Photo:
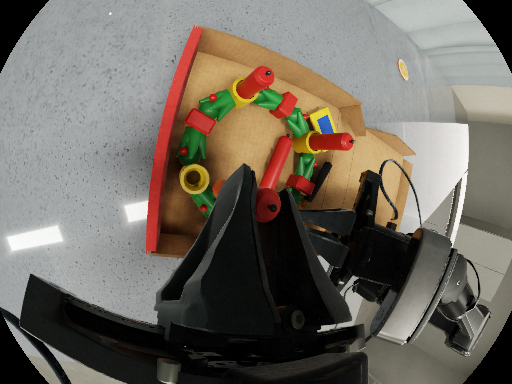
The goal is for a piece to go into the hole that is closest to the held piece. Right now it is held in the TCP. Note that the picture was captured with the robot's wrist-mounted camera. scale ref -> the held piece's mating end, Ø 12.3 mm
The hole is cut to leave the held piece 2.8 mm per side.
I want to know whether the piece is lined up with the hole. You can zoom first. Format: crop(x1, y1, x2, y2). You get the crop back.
crop(150, 140, 270, 260)
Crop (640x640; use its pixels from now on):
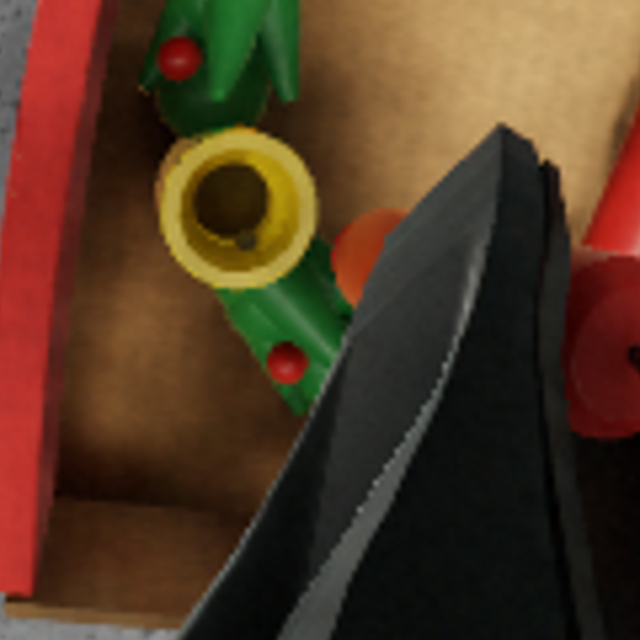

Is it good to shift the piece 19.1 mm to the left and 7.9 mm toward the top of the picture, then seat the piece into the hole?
No. Swing the piece's back end 3.3° to the left and 3.3° toward the bottom of the picture, pivoting on its leading end. Then make that move, and push it straight in.
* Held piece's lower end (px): (368, 255)
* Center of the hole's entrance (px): (240, 210)
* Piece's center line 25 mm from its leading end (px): (422, 275)
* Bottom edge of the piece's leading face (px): (370, 295)
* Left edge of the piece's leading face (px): (330, 259)
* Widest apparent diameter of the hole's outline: 124 px
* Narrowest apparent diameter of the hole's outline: 120 px
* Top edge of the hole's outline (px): (237, 148)

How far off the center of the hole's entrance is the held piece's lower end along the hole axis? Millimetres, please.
Can't tell exactly when looking along the axis: roughly 0 to 5 mm. A look from the side would help.
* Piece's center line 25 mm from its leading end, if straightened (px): (412, 287)
